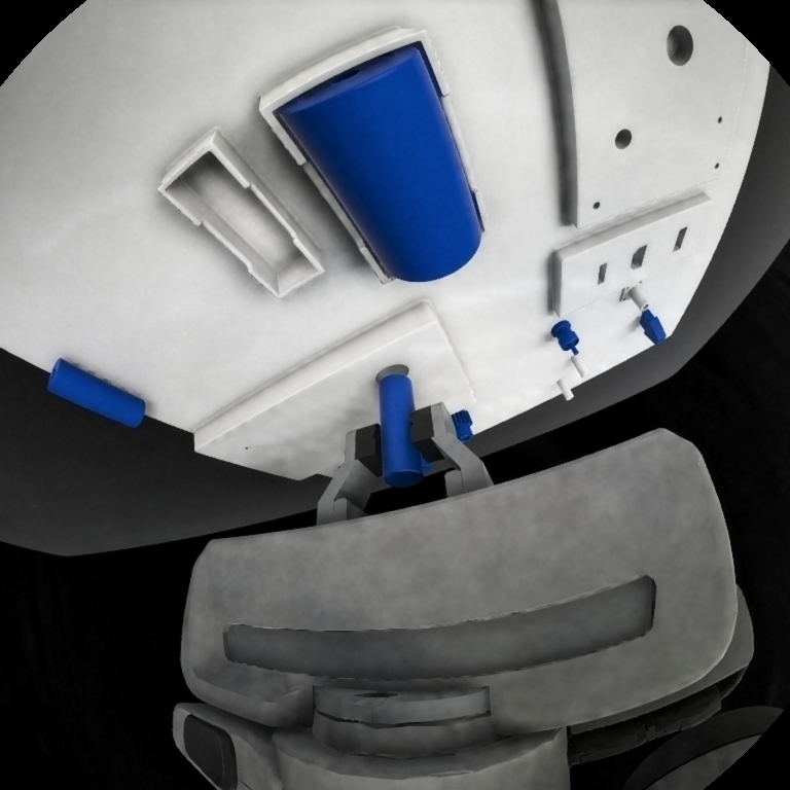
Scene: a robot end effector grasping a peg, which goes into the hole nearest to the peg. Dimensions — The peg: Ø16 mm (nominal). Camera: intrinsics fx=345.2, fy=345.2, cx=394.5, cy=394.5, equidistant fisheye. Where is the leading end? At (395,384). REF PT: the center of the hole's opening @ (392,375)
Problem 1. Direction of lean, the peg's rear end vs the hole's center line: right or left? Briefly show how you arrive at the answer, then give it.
Leading end at (395,384)
30 mm back along its center line: (400,438)
If it were straight, that would be at (414,441)
The difference has a component of 13.0 px left
At about 2.32 px/mm, that's 13.0 / 2.32 = 5.6 mm
Its rear end leans asin(5.6 / 30) = 11° that way, so its leading end points right
So: Left

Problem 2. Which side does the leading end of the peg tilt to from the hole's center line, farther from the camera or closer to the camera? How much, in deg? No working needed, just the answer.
12° farther

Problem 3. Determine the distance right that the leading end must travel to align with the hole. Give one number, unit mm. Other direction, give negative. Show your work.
Leading end at (395,384), hole at (392,375)
Gap along the axis ≈ 5.8 mm
Pushed straight in, it lands at (391,375)
Its miss has a component of 0.7 px left
Scale that way ≈ 2.07 px/mm
Offset = 0.7 / 2.07 = 0.3 mm
So: 0.3

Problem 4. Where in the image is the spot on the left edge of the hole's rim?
(375,381)

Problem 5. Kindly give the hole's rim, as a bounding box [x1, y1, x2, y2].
[375, 364, 408, 385]

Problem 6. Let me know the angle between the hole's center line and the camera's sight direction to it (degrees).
59

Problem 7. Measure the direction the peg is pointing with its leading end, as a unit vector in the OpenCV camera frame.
[-0.07, -0.78, 0.63]
